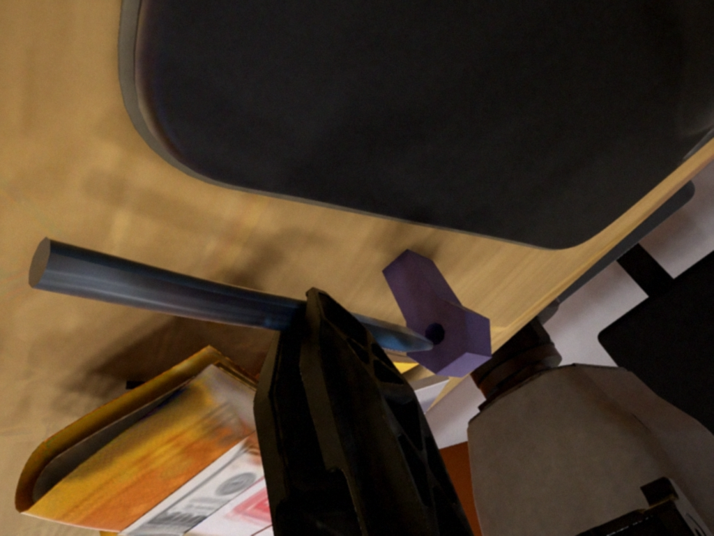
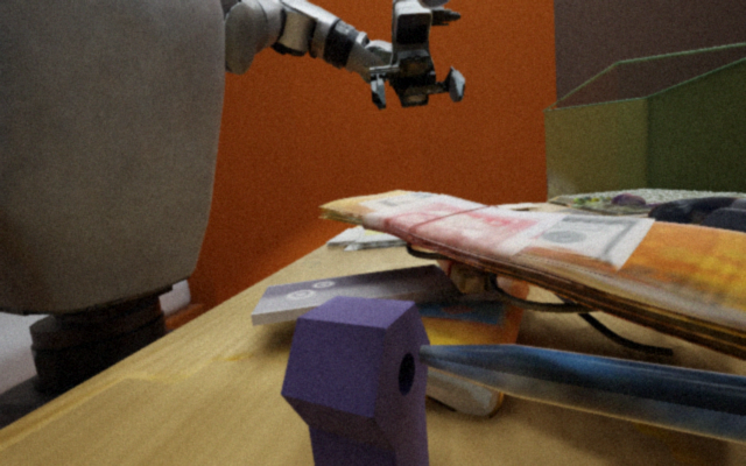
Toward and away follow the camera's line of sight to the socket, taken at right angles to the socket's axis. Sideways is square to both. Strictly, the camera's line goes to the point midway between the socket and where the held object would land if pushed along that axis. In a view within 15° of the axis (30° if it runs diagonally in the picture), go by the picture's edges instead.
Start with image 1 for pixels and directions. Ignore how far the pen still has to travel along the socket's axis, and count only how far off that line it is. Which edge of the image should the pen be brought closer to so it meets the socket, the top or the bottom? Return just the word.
top
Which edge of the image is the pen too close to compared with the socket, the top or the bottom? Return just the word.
bottom
